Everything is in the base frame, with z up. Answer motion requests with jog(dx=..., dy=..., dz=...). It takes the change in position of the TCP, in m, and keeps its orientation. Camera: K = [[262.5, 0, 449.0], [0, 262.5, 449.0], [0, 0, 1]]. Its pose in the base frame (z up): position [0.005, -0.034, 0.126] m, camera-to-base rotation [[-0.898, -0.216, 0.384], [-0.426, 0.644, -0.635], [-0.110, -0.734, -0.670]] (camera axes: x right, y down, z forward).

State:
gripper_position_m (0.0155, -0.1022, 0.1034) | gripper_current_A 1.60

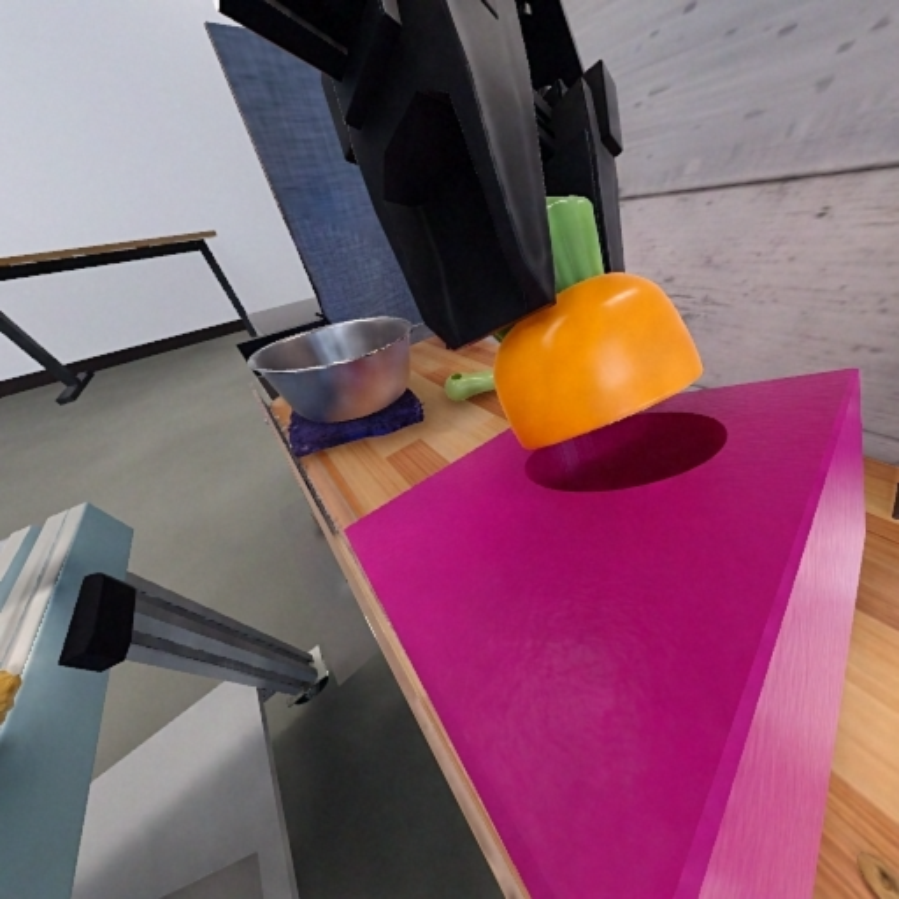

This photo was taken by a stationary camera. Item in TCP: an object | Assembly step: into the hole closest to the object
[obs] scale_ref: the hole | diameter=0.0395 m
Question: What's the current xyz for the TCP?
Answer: (0.0155, -0.1022, 0.1034)

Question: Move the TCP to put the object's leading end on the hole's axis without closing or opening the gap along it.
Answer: jog(dx=0.0002, dy=0.0008, dz=0.0001)
